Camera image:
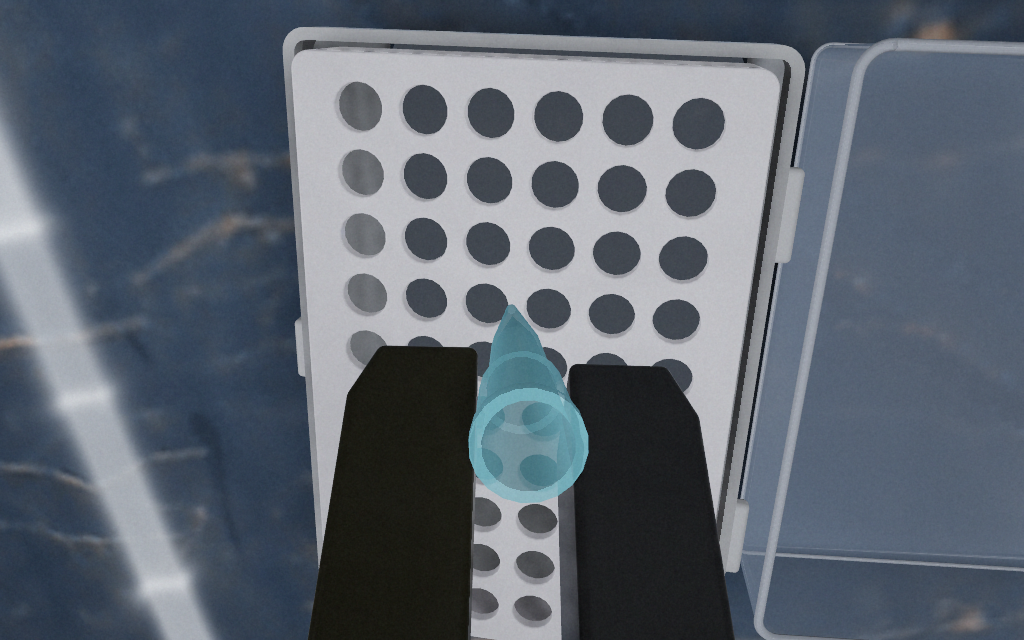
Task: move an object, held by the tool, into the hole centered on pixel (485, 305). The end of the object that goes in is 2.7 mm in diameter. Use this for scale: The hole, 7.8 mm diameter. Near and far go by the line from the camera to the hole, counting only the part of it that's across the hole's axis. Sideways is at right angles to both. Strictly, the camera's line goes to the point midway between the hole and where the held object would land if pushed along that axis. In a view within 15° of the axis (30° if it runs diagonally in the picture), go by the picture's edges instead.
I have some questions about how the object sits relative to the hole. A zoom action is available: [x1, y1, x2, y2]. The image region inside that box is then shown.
[440, 240, 600, 400]
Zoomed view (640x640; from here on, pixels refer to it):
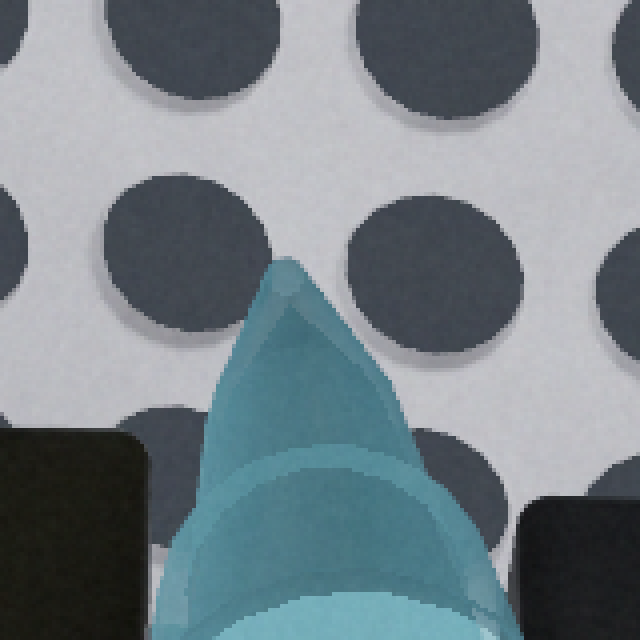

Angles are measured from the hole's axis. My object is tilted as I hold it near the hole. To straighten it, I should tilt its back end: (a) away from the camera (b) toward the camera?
a

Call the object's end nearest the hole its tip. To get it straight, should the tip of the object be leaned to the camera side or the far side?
Lean it 15° to the camera side.

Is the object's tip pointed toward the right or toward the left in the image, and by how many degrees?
Toward the left, 4°

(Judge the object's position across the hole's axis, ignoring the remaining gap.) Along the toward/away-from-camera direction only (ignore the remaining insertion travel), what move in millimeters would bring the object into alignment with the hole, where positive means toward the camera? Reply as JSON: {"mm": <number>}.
{"mm": -2.8}

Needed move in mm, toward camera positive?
-2.8 mm

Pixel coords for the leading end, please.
[285, 276]

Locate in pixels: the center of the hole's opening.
[182, 263]

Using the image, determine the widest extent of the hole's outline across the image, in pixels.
183

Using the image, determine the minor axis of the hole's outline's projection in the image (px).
167

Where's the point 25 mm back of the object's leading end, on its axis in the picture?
[300, 389]

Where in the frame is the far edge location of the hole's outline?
[143, 337]

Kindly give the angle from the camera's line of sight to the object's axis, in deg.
9

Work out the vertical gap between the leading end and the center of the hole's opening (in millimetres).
2.8

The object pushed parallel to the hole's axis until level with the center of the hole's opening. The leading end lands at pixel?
[296, 253]
